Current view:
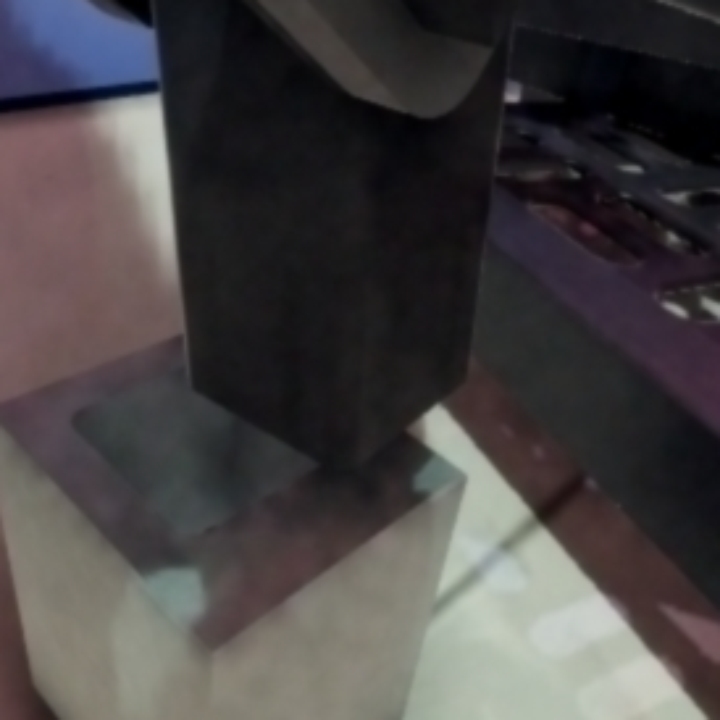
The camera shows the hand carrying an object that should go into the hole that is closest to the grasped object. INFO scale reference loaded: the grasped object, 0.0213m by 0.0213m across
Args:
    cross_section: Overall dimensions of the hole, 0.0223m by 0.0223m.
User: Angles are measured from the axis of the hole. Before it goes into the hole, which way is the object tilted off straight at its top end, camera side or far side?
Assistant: Far side
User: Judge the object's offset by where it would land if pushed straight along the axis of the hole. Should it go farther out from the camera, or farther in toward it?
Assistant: Farther out from the camera, 1.7 mm.
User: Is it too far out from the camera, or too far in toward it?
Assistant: Too far in toward the camera, 1.7 mm.
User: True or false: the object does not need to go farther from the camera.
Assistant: False
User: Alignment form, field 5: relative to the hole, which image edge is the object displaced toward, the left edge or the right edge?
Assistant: Right edge
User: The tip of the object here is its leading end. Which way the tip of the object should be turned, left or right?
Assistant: It should be turned to the left.
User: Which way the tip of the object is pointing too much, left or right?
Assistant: It points too much to the right.
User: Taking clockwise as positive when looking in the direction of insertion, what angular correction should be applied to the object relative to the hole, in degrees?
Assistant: 5°
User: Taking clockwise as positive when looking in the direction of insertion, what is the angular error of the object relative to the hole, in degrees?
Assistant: -5°
